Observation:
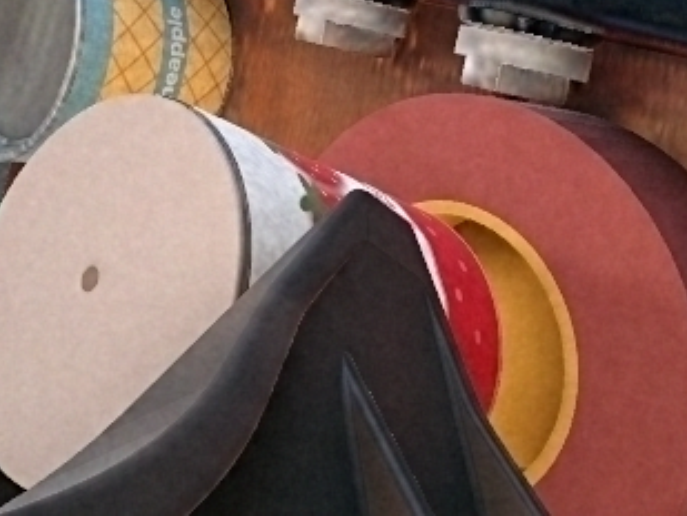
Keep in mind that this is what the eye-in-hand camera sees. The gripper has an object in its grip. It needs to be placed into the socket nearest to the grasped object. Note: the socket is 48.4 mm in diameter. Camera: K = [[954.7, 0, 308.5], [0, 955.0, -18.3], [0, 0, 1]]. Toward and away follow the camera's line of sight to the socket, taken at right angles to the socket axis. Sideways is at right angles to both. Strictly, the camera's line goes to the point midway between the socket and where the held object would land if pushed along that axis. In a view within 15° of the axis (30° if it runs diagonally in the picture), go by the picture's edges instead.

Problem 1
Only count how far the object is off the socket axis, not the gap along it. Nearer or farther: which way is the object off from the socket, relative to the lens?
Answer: Nearer
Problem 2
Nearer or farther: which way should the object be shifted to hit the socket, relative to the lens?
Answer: Farther
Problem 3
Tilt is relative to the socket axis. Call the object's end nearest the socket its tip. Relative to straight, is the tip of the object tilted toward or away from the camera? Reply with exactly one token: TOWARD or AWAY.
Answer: AWAY
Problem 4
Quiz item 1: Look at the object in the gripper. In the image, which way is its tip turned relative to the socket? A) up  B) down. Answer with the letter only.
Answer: B
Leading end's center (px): (375, 346)
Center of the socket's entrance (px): (443, 347)
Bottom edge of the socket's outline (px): (473, 493)
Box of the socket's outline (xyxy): [341, 214, 563, 493]
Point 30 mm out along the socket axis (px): (341, 367)
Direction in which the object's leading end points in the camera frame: [0.58, 0.40, 0.71]
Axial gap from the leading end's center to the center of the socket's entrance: 28.7 mm
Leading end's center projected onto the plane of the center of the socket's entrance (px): (470, 330)
